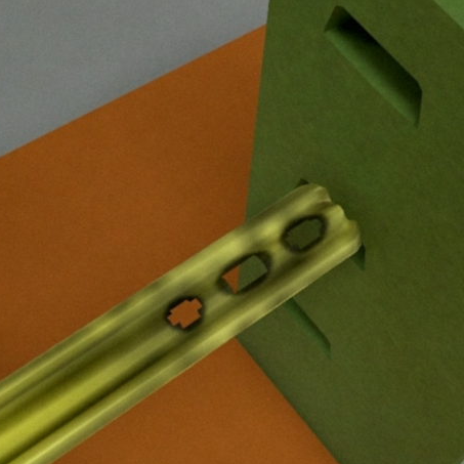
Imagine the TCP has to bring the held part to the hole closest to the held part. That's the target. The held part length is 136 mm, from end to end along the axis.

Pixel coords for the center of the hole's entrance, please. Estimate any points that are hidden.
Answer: [330, 221]

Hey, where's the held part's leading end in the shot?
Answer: [340, 208]

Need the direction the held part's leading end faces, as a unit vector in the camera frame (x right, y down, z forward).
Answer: [0.78, -0.55, 0.30]

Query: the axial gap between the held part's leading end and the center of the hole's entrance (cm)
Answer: 0.26 cm

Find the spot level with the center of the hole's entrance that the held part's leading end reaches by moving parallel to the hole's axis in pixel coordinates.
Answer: [353, 199]

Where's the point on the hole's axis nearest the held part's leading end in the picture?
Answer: [317, 229]

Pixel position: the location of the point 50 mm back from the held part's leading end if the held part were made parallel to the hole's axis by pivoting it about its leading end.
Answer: [49, 394]

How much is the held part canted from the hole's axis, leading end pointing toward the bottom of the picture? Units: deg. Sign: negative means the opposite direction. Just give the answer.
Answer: -1

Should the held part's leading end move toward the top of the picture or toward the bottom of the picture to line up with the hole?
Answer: down

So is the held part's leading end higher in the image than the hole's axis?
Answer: yes

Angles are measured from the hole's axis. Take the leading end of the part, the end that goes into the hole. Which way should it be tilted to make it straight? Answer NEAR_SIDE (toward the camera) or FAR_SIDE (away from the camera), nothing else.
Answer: FAR_SIDE

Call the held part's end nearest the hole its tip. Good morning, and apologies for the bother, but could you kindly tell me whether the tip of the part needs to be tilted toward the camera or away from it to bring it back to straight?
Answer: Away

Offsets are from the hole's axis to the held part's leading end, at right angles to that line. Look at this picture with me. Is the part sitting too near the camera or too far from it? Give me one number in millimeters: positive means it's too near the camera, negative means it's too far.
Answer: +10.8 mm

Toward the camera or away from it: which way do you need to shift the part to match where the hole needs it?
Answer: Away
